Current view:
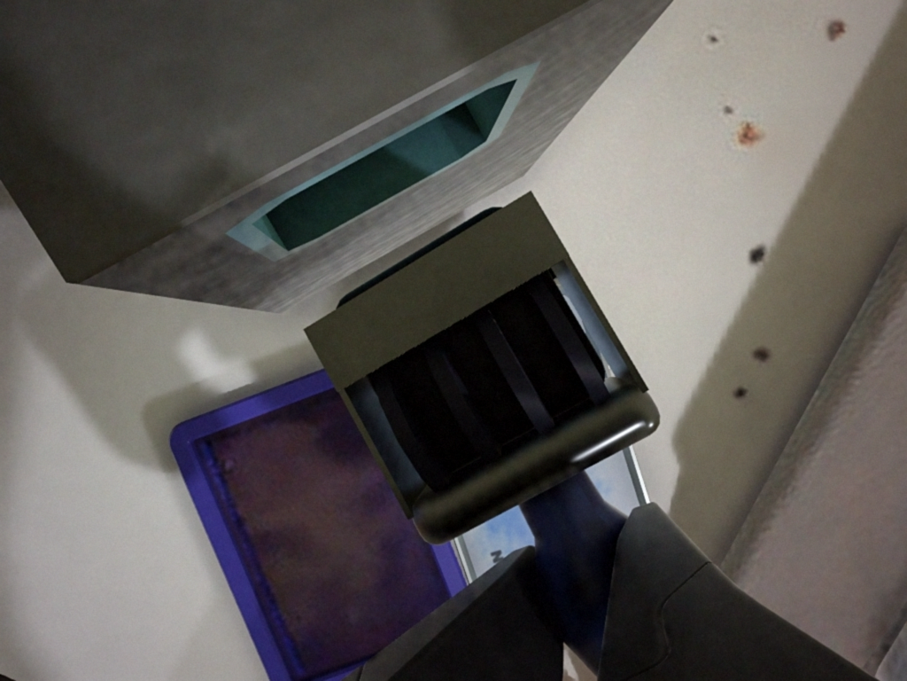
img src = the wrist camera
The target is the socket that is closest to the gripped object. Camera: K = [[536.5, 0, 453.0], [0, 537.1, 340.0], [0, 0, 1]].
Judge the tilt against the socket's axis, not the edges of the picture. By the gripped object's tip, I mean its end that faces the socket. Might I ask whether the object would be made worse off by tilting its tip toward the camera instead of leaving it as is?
No

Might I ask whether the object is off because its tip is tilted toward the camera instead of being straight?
No

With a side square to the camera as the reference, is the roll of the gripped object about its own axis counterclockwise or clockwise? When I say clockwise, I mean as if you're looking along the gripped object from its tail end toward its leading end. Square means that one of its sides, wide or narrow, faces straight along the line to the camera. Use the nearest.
counterclockwise

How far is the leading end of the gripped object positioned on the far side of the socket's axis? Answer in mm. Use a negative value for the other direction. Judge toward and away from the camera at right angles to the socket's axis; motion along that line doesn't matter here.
0.3

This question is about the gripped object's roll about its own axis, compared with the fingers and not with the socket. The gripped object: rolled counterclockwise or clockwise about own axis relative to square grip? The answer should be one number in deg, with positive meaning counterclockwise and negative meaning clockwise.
-15.6

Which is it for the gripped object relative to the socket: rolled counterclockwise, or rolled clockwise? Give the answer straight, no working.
counterclockwise

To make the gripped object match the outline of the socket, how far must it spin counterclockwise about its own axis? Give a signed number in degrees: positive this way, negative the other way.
-12.3
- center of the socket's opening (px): [388, 175]
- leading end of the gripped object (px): [419, 256]
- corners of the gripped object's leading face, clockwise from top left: [326, 301], [498, 195], [503, 216], [354, 307]
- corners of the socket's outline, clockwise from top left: [246, 220], [521, 70], [484, 145], [290, 253]
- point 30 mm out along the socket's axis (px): [477, 330]
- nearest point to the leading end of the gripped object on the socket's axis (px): [431, 249]
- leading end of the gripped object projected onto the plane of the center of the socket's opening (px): [377, 183]
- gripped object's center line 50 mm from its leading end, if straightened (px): [562, 503]
